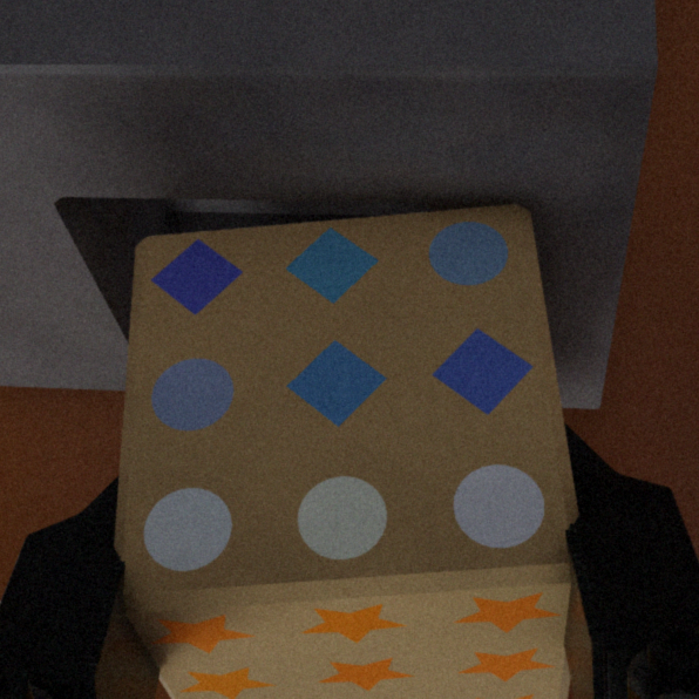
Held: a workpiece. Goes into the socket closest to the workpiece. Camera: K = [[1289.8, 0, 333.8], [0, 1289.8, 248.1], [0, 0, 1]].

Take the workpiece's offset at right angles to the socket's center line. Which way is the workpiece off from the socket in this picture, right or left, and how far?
Right, 12.6 mm
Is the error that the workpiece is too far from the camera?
No
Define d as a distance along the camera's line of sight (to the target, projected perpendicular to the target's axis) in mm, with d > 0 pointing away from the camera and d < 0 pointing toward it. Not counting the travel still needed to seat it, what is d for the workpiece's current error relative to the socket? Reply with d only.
-5.0
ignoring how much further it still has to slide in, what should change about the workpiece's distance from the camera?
make it farther
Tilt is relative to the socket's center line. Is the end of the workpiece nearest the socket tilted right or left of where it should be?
left
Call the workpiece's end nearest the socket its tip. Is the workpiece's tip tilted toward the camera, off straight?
No.
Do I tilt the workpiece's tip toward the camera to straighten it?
Yes.
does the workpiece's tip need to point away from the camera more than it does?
no
